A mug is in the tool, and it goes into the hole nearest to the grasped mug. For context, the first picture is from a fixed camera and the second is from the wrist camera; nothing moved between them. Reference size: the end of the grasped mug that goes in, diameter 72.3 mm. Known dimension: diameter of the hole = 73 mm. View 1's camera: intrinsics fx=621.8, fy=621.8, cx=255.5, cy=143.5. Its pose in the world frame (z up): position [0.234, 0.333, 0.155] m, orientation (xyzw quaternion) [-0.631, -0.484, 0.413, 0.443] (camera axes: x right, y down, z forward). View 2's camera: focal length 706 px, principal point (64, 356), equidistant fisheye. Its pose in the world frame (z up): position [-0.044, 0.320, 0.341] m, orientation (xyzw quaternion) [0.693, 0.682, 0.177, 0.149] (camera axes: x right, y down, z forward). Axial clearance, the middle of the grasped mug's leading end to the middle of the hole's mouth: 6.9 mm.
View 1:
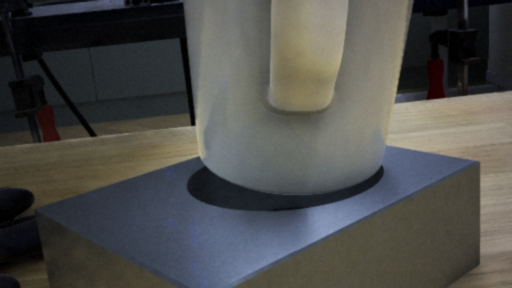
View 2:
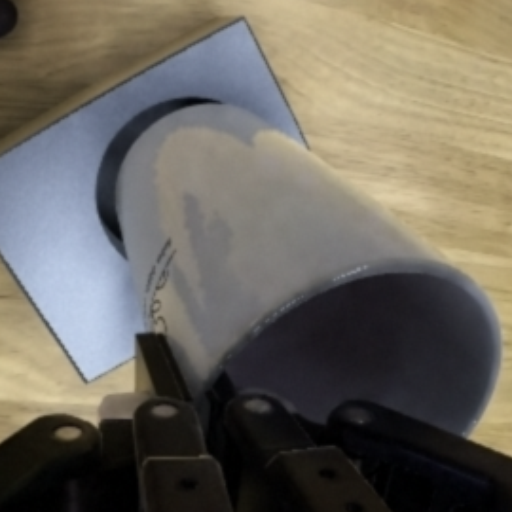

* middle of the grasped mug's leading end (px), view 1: (290, 152)
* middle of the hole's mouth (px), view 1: (284, 173)
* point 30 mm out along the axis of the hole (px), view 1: (277, 94)
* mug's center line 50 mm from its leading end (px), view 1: (295, 20)
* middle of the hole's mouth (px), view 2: (190, 192)
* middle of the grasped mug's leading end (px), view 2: (204, 189)
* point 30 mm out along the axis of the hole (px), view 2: (209, 212)
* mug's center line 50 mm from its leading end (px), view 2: (249, 254)
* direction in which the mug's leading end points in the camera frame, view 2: [-0.12, -0.60, 0.79]
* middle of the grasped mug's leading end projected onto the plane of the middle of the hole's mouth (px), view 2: (200, 185)
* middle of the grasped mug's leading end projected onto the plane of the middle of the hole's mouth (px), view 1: (291, 170)

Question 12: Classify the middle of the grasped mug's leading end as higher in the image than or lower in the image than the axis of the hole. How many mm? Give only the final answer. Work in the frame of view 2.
higher, 2.9 mm

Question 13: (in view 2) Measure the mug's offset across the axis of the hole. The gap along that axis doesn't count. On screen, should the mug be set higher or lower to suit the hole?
lower

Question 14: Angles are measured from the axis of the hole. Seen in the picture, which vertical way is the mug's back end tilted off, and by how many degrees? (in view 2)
Down, 11°

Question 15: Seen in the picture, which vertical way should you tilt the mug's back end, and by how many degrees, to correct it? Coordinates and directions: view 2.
Up, 11°

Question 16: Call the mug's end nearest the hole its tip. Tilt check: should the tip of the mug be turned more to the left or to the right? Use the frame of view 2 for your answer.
right

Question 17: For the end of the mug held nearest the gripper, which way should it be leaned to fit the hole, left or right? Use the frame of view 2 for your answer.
left
